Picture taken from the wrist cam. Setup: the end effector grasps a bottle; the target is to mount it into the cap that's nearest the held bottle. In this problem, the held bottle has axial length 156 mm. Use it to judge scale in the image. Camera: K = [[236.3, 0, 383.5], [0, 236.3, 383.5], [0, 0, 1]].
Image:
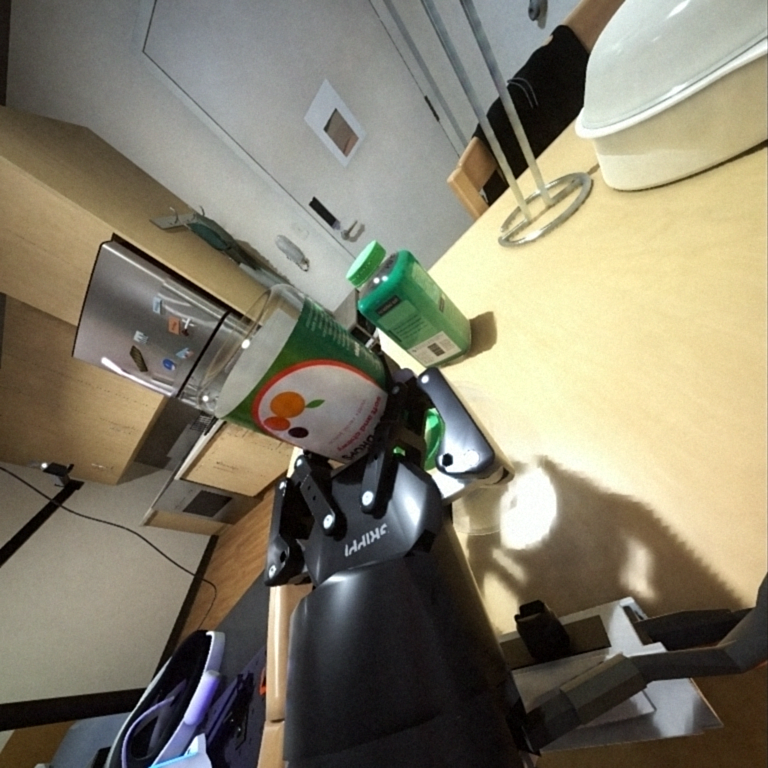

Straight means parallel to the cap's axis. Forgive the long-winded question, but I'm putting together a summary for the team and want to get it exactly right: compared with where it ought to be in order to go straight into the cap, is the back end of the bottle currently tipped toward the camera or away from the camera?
Toward
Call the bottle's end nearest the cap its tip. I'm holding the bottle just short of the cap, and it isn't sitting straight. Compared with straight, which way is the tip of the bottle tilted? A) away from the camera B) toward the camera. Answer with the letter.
A
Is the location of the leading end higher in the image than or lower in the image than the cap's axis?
Lower
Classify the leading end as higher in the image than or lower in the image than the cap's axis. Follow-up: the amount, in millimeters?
6.1 mm lower
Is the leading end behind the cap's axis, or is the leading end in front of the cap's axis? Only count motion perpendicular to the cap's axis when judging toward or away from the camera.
In front
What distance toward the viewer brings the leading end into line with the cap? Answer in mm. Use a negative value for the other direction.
-3.8
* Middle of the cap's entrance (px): [416, 435]
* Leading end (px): [407, 438]
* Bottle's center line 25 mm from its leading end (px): [390, 428]
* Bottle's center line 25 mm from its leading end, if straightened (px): [388, 427]
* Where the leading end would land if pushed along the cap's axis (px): [415, 442]
